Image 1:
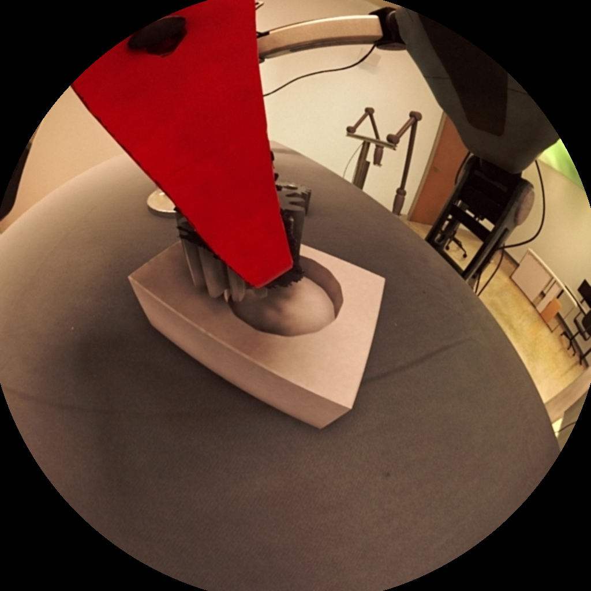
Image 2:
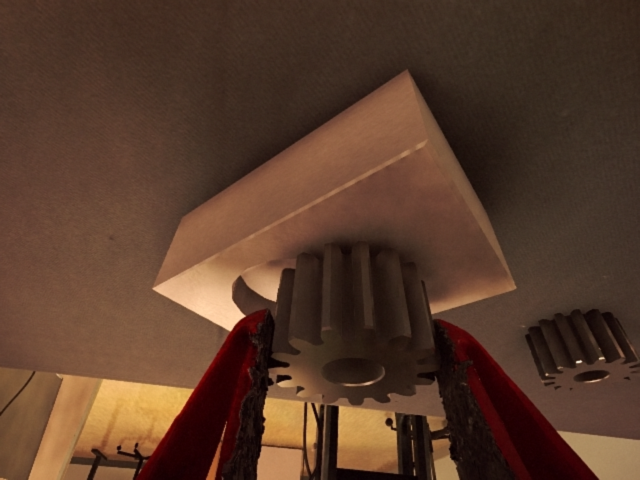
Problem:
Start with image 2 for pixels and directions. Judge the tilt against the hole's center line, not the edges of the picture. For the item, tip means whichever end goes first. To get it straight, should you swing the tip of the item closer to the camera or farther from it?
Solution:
closer
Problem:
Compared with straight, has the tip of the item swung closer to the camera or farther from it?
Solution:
farther
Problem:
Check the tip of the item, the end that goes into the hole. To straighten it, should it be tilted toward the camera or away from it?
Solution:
Toward the camera
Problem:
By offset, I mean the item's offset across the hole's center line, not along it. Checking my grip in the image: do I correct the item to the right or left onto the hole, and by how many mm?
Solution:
Left, 15 mm
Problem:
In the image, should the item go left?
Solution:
Yes
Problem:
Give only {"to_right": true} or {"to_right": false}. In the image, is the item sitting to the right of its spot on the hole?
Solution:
{"to_right": true}
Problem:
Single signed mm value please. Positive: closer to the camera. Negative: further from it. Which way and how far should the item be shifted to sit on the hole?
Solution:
-11
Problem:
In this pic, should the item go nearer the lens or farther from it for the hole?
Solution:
Farther
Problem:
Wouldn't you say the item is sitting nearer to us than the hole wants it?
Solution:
Yes
